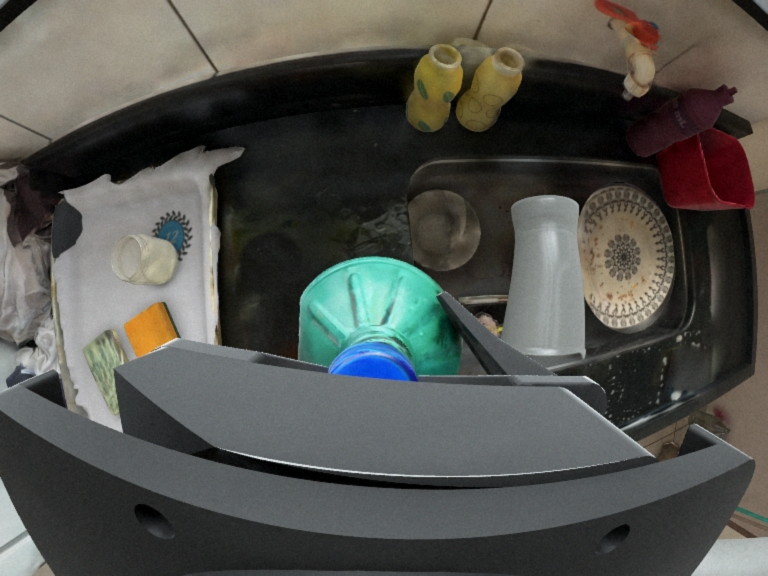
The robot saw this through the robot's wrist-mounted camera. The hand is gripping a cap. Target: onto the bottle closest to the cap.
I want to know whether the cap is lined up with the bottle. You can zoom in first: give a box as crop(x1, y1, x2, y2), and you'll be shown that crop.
crop(300, 310, 460, 470)
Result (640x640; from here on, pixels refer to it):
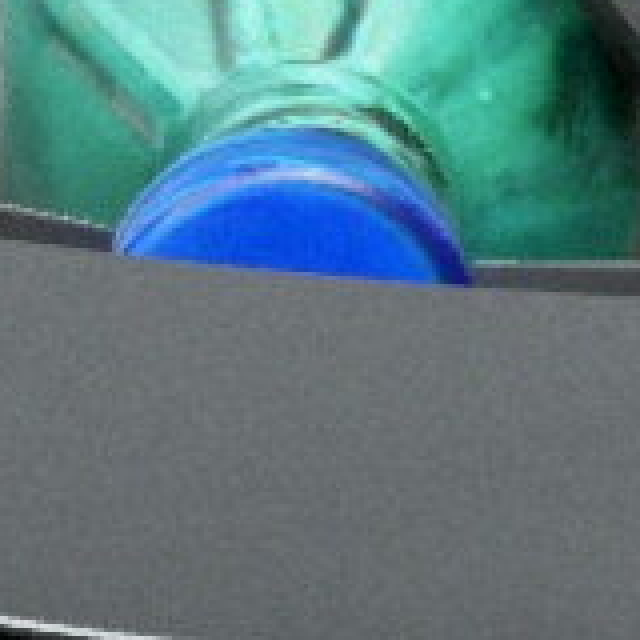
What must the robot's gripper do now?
Tilt the cap's back end 5° away from the camera, pivoting on its leading end. Move the cap 2.9 mm right and 3.7 mm toward the camera. Then push it straight on.
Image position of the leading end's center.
(285, 306)
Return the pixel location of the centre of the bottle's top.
(311, 259)
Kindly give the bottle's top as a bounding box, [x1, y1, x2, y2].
[171, 121, 451, 389]
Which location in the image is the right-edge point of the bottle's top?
(451, 246)
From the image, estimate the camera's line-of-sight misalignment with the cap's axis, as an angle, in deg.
12°
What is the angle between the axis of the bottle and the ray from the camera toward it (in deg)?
15°
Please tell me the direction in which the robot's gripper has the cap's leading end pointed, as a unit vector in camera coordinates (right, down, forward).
[-0.05, 0.09, 0.99]
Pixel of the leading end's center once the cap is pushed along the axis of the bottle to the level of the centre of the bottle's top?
(284, 297)
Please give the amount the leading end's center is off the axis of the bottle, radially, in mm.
4.7 mm
